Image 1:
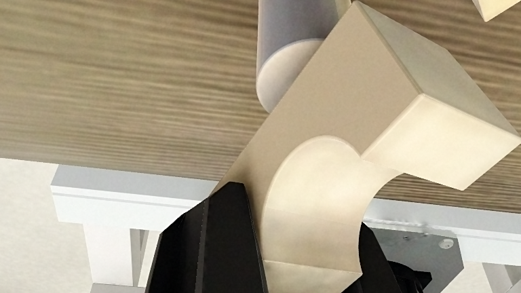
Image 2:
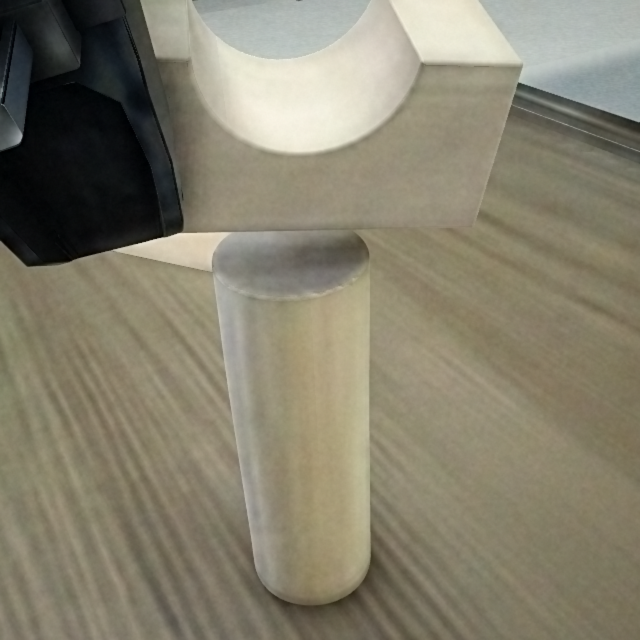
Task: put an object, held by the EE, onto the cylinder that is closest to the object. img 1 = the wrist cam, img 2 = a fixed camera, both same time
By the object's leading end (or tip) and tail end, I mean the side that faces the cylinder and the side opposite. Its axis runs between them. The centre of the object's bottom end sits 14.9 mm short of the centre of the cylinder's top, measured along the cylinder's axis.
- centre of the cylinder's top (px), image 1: (312, 88)
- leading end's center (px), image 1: (318, 129)
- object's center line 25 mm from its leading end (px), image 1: (355, 210)
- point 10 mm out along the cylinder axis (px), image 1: (315, 113)
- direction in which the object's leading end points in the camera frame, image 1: [-0.22, -0.70, 0.68]
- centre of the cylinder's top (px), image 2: (289, 251)
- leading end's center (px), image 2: (282, 178)
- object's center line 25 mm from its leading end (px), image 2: (293, 39)
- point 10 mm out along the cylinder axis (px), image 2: (285, 202)
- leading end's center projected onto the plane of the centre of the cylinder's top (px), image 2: (288, 252)
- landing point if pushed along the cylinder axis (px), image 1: (313, 90)
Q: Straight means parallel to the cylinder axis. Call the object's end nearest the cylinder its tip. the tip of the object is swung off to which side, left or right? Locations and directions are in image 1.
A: left
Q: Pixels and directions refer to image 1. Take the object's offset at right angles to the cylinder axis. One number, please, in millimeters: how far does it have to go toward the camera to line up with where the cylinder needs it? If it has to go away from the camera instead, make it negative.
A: +0.6 mm
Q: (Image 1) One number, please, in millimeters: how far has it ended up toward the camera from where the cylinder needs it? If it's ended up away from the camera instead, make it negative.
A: -0.6 mm
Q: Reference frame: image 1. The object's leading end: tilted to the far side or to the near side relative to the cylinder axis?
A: near side
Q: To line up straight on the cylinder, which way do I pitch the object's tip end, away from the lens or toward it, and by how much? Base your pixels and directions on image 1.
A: Away from the lens, 2.8°
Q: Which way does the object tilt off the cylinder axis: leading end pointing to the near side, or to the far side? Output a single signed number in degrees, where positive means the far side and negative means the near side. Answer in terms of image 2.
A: 11.1
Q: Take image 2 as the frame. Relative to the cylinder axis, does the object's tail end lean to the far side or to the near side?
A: near side
